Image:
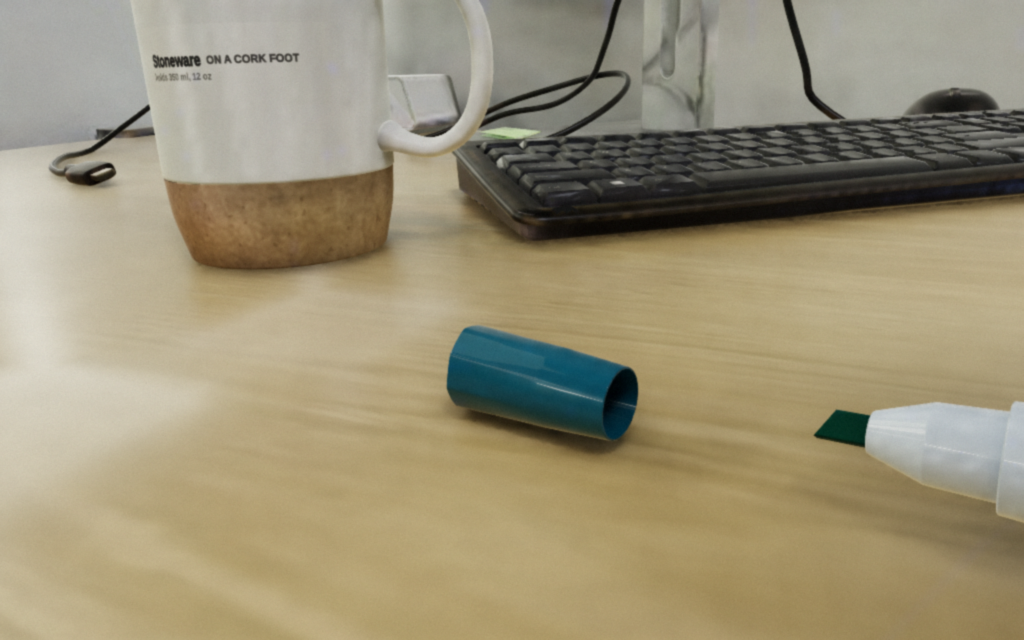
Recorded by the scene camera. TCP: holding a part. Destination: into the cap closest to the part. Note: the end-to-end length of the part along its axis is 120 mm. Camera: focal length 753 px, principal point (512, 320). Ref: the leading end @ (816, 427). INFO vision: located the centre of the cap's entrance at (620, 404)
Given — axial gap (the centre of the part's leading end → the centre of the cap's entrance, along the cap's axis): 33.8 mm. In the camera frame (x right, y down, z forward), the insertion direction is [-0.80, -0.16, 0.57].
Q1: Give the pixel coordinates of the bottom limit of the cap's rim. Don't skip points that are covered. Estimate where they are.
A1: (612, 439)
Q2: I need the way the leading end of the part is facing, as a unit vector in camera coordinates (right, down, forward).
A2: [-0.79, -0.11, 0.60]
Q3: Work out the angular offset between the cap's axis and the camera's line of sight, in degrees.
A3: 64°
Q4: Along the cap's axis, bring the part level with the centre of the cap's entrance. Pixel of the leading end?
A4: (623, 382)
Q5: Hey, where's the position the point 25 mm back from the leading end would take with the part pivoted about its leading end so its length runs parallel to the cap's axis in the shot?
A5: (1007, 473)
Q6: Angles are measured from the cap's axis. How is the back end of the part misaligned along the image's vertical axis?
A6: Tilted up
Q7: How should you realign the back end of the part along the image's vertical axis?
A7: Tilt it down
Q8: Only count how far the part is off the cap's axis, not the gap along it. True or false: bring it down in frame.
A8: True
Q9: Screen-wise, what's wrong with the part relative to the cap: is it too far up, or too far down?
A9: It's too far up on the screen.
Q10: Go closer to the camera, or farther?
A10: Farther.
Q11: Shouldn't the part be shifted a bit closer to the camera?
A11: No
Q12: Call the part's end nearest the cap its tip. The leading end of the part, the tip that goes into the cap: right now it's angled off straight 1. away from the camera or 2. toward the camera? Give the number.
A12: 1
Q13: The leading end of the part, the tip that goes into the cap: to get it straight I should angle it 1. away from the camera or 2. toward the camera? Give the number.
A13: 2
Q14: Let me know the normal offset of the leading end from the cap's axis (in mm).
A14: 4.1 mm
